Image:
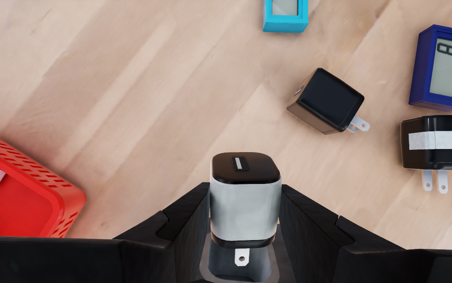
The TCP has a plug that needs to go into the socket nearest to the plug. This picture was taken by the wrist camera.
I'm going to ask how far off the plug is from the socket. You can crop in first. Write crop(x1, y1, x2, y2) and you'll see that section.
crop(140, 63, 360, 283)
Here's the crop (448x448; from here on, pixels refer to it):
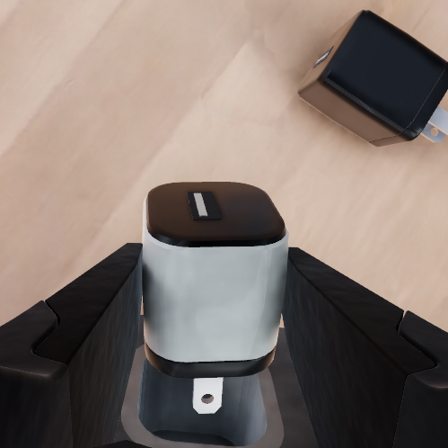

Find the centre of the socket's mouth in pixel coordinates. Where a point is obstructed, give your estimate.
(201, 391)

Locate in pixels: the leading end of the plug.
(202, 389)

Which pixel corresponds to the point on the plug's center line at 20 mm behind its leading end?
(206, 320)

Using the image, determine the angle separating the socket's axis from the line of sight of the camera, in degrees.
49

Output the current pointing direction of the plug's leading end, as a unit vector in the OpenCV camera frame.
[-0.02, 0.94, 0.34]

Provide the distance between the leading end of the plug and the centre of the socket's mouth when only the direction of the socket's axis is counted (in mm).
7.1

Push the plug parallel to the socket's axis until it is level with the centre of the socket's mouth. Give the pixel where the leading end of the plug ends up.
(199, 413)

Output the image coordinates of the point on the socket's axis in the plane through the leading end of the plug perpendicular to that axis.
(204, 368)

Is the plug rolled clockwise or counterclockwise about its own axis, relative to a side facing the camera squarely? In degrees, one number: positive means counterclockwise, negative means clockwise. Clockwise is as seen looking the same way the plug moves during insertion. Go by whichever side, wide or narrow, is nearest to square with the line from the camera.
+9

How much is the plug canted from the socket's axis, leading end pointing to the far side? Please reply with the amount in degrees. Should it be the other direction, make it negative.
+5

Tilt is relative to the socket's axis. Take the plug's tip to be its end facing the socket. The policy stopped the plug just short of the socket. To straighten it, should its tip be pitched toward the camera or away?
Its tip should be pitched toward the camera.

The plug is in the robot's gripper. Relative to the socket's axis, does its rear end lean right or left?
Left

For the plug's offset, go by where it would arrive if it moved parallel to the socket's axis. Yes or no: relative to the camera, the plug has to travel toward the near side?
No

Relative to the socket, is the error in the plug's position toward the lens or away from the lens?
Toward the lens
